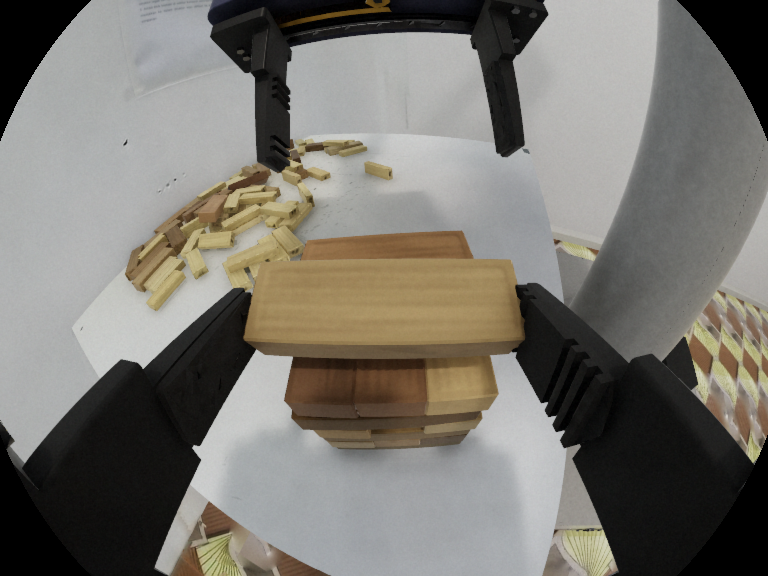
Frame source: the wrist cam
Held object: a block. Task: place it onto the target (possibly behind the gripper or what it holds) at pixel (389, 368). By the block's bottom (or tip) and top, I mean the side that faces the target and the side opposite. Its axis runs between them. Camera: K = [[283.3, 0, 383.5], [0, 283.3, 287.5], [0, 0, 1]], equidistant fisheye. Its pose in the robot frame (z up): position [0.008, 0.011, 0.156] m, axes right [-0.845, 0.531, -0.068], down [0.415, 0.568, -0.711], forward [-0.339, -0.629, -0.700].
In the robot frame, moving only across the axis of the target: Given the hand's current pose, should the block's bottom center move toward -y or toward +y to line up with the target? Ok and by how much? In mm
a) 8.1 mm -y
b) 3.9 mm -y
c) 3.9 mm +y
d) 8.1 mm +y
c
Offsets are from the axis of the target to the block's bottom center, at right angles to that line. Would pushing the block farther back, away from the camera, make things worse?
Yes
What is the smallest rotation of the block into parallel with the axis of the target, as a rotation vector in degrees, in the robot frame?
[15, -7, 0]
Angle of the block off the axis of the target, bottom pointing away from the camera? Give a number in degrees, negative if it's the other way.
17
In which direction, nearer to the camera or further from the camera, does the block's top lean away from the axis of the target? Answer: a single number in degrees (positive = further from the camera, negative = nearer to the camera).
-17
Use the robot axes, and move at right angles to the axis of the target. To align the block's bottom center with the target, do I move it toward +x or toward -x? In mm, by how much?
+x, 2.4 mm
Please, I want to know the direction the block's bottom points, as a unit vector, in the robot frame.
[-0.12, -0.27, -0.96]
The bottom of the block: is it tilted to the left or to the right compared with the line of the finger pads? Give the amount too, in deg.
0°
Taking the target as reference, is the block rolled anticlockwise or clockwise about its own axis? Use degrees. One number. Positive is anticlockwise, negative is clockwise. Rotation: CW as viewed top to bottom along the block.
-1
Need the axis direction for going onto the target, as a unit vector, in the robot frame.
[0.00, 0.00, -1.00]
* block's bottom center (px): (385, 319)
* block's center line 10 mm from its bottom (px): (384, 303)
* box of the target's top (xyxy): [352, 337, 429, 403]
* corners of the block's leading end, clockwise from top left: (275, 284), (497, 282), (509, 354), (263, 355)
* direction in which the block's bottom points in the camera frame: [0.03, 0.48, 0.88]
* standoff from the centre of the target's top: 19.0 mm
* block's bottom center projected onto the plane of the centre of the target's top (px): (389, 356)
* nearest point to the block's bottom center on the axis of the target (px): (386, 333)
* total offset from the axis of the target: 4.5 mm
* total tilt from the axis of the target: 17°
